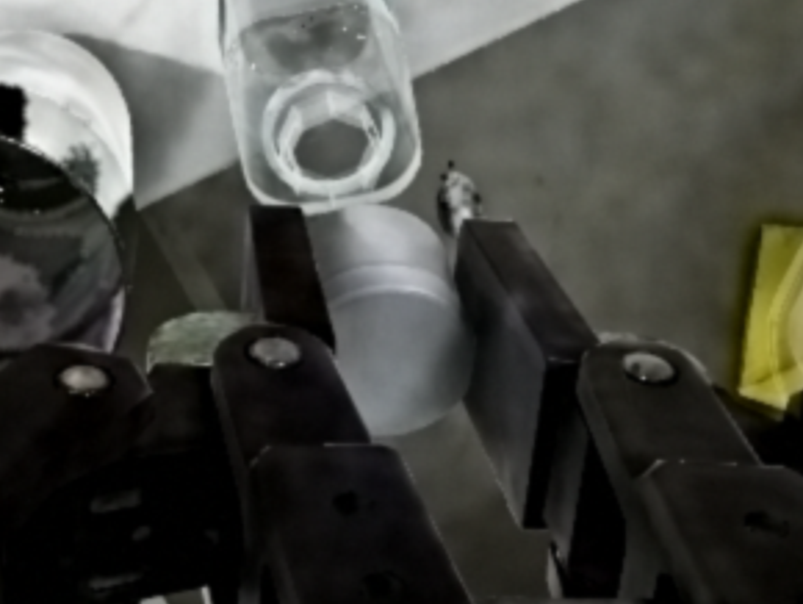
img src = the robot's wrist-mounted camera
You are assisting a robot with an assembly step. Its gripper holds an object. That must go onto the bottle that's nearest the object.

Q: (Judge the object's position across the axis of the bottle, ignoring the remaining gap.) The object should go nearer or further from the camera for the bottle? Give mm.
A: Further, 3.0 mm.

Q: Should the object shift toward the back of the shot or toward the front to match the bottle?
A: Toward the back

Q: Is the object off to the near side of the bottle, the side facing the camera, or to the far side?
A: near

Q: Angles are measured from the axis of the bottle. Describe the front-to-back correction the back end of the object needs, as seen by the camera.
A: Leaning toward the camera

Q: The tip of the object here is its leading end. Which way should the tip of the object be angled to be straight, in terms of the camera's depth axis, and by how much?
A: Away from the camera, 10°
